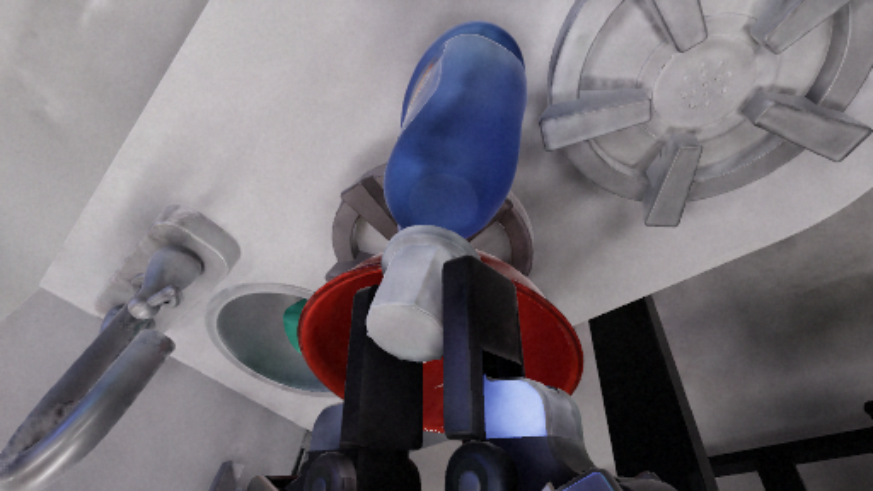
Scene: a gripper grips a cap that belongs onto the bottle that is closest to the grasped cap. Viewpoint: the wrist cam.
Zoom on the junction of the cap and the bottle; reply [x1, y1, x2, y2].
[270, 20, 640, 390]
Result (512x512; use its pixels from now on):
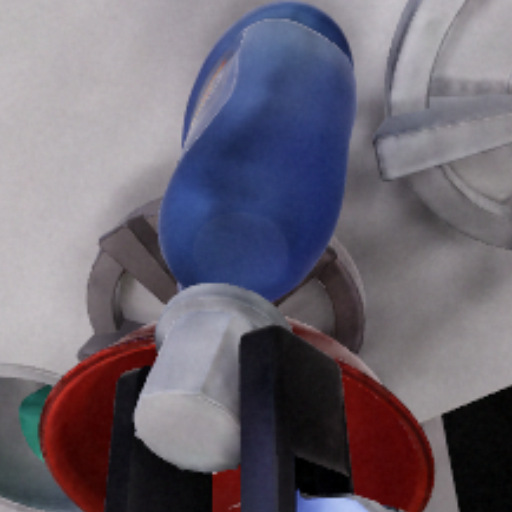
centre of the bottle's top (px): [239, 256]
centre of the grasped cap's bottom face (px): [227, 338]
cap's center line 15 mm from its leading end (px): [205, 395]
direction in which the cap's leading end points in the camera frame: [0.25, -0.60, 0.76]
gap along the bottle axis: 33.5 mm
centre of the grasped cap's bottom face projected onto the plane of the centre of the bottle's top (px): [245, 239]

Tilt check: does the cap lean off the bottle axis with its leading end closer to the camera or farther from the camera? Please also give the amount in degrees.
1° farther

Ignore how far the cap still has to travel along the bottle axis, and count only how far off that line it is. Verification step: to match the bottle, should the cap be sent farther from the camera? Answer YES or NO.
YES
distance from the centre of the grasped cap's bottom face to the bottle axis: 5.1 mm
